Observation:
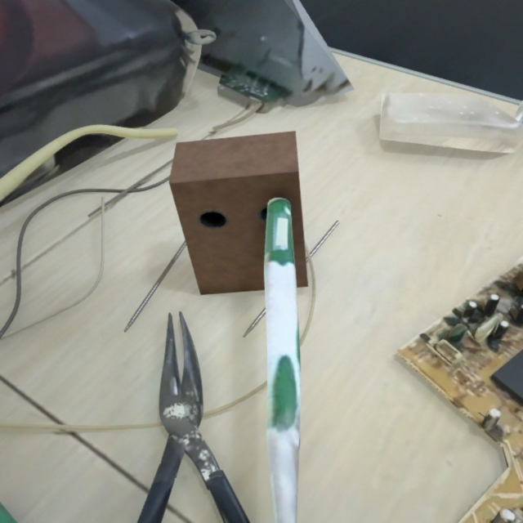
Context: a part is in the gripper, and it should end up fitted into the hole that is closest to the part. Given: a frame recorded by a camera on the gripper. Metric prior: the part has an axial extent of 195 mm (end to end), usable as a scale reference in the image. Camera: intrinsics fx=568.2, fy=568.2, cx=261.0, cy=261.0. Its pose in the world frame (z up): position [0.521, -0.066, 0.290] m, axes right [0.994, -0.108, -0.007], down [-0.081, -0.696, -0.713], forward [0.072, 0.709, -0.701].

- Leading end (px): [279, 204]
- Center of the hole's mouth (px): [273, 214]
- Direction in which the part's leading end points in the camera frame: [0.00, -0.78, 0.62]
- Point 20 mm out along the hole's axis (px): [274, 242]
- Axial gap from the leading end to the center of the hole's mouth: 2.1 mm
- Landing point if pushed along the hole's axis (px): [279, 201]
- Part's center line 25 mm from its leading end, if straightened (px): [280, 238]

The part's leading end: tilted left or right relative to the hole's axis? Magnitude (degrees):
0.6° right

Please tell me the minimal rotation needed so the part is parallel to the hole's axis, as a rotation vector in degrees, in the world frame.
[-7, 1, 0]

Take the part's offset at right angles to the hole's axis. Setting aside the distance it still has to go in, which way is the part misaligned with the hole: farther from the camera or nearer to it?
Nearer

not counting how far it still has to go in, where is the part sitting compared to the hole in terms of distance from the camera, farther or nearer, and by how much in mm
nearer, 8.3 mm

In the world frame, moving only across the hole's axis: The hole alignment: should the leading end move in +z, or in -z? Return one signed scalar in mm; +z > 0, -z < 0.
-8.4

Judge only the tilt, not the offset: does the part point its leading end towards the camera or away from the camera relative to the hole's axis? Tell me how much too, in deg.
7.1° towards

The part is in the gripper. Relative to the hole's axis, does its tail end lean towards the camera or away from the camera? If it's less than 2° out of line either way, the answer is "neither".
Away

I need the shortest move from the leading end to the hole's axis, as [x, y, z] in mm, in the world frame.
[-2.5, 0.3, -8.4]

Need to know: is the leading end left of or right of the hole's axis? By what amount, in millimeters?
2.8 mm right

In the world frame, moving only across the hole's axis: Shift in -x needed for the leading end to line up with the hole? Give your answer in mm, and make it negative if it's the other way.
2.5
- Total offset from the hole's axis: 8.8 mm
